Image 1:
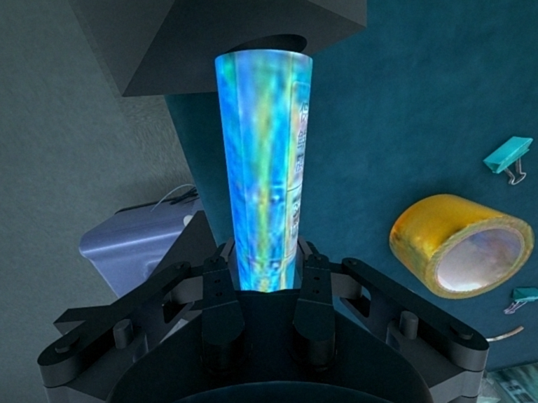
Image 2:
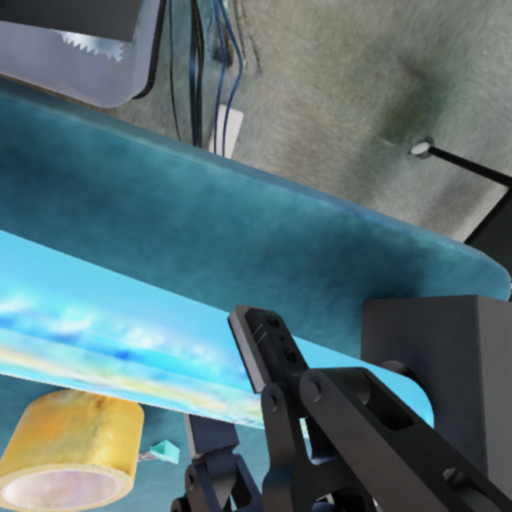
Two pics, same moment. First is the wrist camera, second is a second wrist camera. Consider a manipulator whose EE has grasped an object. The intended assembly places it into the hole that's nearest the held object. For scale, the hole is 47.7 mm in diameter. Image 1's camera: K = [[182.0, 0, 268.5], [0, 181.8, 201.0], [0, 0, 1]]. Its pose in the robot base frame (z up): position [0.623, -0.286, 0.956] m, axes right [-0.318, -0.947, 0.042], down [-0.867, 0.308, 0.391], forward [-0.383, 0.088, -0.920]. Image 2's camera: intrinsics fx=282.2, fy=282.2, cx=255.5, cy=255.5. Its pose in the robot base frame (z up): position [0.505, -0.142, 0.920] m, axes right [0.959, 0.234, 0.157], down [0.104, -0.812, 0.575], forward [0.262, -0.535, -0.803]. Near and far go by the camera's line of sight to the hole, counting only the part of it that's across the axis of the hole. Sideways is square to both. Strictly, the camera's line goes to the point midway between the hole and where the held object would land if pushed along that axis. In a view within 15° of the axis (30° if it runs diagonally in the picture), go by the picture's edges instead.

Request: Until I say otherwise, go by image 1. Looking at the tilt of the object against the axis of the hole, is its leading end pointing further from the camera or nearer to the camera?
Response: nearer
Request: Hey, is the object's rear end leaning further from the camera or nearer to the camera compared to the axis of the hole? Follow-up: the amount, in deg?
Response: further, 3°
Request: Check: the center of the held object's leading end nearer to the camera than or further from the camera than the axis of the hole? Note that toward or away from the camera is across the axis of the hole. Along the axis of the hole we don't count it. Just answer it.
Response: nearer
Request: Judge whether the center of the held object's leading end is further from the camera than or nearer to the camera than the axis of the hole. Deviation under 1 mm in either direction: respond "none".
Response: nearer
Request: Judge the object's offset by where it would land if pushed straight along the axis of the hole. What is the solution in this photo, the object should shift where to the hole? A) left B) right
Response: A
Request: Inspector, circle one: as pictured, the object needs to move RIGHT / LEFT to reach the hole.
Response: Left
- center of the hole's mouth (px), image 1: [260, 57]
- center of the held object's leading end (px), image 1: [264, 61]
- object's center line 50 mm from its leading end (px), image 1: [265, 163]
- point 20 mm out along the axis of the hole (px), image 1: [268, 100]
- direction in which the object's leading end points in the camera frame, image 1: [0.00, -0.89, -0.46]
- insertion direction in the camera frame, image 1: [-0.20, -0.90, -0.39]
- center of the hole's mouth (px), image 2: [395, 399]
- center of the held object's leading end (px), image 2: [397, 413]
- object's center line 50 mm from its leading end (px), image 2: [338, 396]
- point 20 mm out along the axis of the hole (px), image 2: [371, 398]
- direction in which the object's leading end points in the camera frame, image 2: [0.85, 0.39, 0.36]
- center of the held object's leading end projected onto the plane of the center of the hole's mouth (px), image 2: [402, 413]
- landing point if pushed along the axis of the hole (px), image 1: [262, 50]
